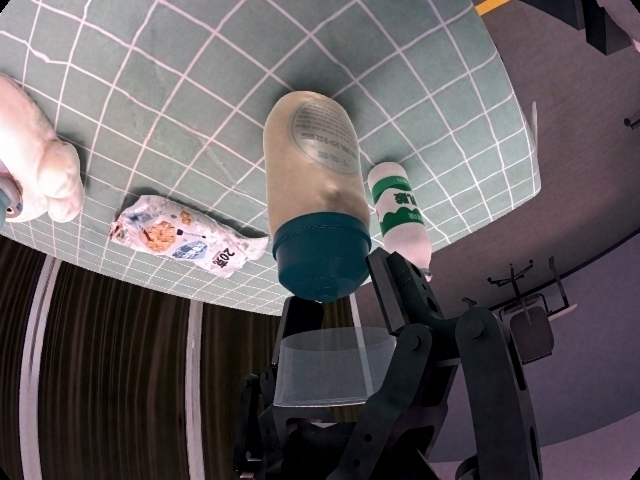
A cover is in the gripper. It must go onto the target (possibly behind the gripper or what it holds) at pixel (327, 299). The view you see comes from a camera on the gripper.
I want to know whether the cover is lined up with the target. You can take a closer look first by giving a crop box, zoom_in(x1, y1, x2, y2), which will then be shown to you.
zoom_in(240, 210, 440, 410)
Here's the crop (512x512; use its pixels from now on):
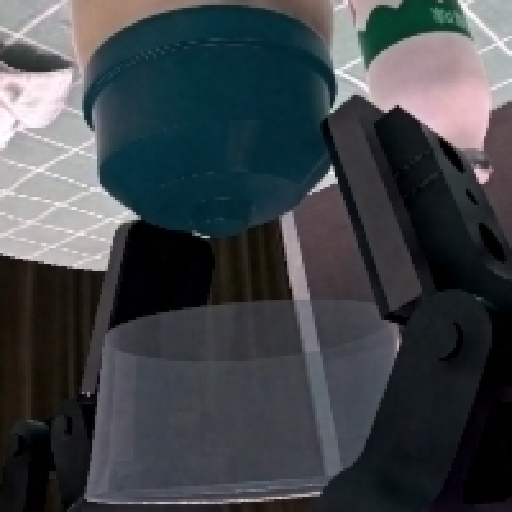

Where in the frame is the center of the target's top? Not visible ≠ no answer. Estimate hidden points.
(223, 228)

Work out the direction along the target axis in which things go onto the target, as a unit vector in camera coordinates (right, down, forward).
[-0.09, -0.85, 0.52]

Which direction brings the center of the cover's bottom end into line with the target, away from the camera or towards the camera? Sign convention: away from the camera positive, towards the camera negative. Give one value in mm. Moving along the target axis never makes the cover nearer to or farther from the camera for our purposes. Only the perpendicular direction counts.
0.2

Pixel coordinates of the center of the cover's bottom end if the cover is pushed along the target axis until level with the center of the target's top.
(238, 226)

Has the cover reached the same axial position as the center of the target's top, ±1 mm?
No

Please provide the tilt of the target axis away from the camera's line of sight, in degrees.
71°

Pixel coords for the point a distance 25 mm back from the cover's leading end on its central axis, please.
(261, 485)

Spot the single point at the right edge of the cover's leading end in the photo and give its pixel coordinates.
(393, 321)

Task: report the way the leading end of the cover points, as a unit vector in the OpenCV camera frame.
[-0.05, -0.84, 0.55]

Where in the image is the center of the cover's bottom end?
(250, 336)

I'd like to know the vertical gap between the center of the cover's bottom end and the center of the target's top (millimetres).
19.6 mm

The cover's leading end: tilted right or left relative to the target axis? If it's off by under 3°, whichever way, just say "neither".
neither

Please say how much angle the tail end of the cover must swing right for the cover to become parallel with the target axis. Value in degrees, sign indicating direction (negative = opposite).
2

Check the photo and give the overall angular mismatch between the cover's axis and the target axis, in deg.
3°
